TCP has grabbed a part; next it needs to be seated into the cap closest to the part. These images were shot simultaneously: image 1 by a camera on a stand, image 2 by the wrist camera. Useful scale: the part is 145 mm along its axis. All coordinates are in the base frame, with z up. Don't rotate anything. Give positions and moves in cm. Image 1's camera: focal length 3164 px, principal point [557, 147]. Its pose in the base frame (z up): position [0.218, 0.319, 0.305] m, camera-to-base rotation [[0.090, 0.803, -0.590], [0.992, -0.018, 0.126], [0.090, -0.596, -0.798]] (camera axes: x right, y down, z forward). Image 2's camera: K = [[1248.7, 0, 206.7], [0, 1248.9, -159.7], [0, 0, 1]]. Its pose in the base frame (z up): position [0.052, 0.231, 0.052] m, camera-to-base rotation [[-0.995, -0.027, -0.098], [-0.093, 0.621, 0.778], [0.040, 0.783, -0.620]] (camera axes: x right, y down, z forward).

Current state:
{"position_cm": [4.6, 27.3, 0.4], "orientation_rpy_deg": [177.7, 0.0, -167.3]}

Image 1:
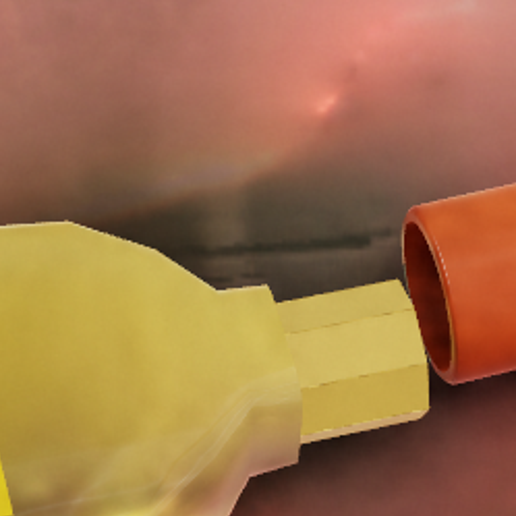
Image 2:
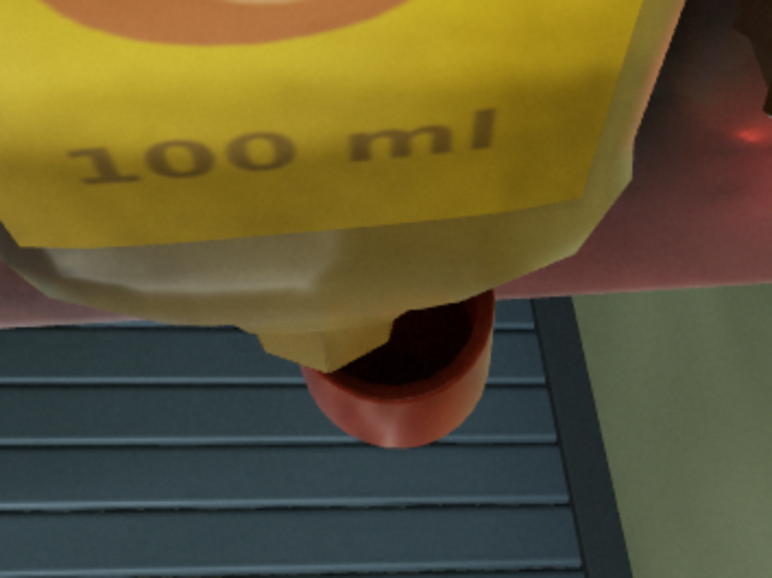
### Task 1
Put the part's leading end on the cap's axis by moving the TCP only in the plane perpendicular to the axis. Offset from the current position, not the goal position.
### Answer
[-0.6, -0.1, 0.0]
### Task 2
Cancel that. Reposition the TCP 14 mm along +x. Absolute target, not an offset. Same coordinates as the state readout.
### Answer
[6.0, 27.3, 0.4]
